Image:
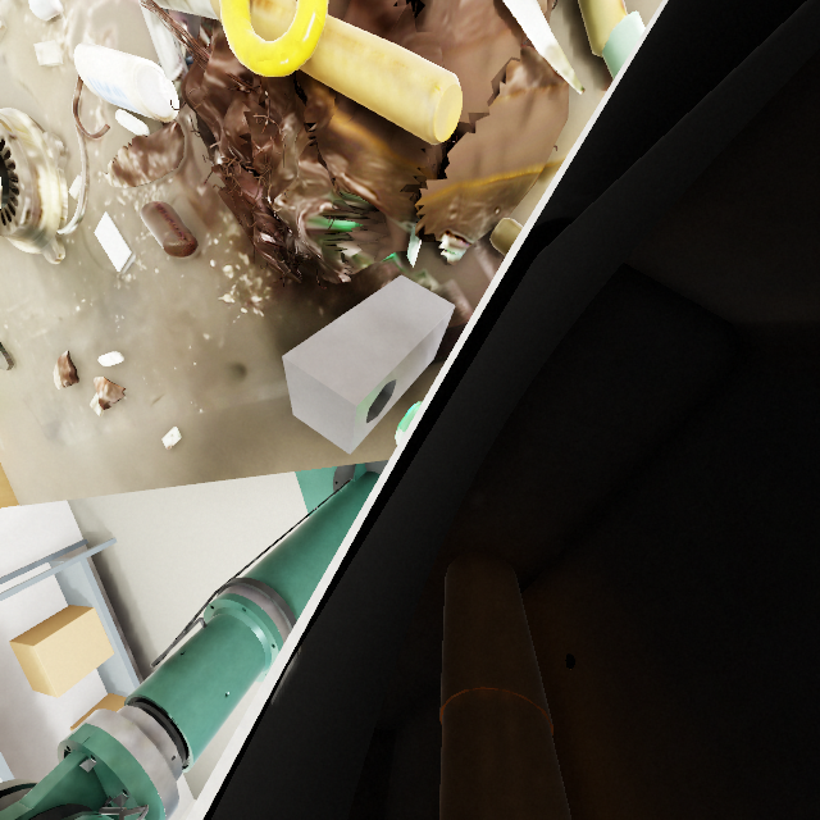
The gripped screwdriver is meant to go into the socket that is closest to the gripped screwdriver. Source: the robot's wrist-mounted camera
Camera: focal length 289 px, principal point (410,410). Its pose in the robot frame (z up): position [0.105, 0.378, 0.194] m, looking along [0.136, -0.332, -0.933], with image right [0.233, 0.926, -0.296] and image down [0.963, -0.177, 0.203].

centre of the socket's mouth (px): (381,401)
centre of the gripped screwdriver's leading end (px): (406,418)
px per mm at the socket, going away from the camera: 0.5
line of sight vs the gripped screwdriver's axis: 78°
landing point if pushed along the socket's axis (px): (381,402)
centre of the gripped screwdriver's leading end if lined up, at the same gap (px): (406,417)
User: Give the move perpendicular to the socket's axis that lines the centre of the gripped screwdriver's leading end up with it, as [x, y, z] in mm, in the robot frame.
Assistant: [-0.4, 0.4, 0.6]
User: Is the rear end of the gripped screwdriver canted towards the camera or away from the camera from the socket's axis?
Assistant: towards
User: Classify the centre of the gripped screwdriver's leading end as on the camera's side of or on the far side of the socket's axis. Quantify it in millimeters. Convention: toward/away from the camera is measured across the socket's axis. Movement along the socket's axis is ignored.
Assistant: Unclear from this view: somewhere between 8.0 mm to the camera's side and 3.0 mm to the far side. I'd look again from closer, or from another side.
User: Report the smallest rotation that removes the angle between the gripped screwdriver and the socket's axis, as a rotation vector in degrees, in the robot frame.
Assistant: [-3, 3, -1]
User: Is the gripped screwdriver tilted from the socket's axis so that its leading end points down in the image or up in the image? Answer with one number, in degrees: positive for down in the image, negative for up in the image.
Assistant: -1
